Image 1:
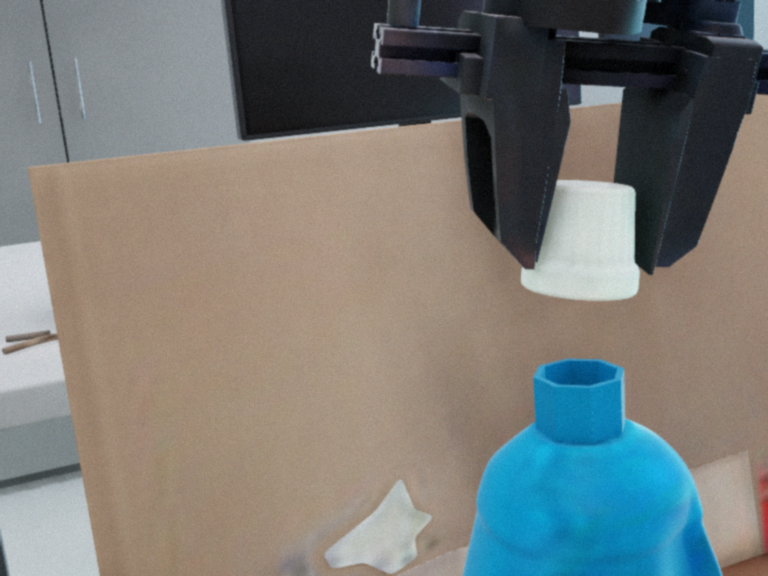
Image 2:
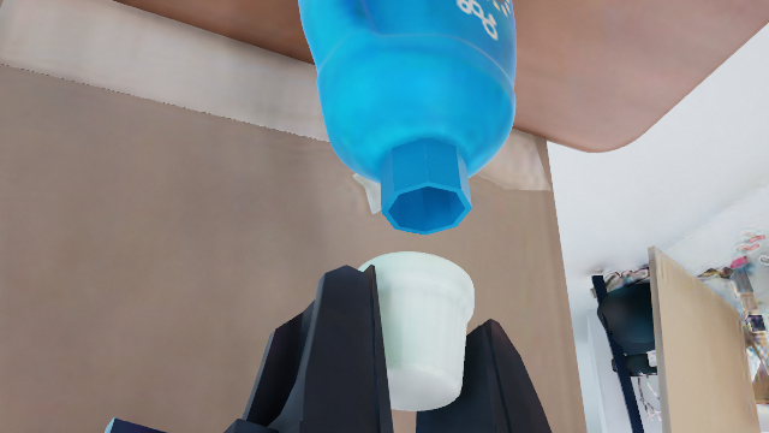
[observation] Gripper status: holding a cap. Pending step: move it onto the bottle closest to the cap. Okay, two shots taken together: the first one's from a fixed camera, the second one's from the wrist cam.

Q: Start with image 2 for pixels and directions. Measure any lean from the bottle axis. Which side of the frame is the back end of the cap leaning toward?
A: Left

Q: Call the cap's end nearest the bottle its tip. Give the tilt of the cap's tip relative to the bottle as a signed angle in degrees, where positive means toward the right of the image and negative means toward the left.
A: +5.6°

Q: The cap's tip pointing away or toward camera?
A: away

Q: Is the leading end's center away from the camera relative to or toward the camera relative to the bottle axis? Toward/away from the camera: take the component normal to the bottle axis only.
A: away

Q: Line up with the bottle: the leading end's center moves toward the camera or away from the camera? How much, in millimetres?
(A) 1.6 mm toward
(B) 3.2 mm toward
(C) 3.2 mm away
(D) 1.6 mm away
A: A
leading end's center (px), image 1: (578, 289)
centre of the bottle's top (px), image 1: (578, 372)
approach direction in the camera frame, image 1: [0.09, 0.97, 0.23]
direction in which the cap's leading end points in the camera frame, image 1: [-0.04, 0.98, 0.21]
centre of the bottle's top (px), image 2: (426, 210)
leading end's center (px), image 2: (412, 285)
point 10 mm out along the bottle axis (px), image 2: (429, 247)
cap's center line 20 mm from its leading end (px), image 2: (407, 372)
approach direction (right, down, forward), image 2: [-0.03, -0.82, 0.58]
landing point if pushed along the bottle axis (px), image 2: (408, 215)
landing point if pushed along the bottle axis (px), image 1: (581, 365)
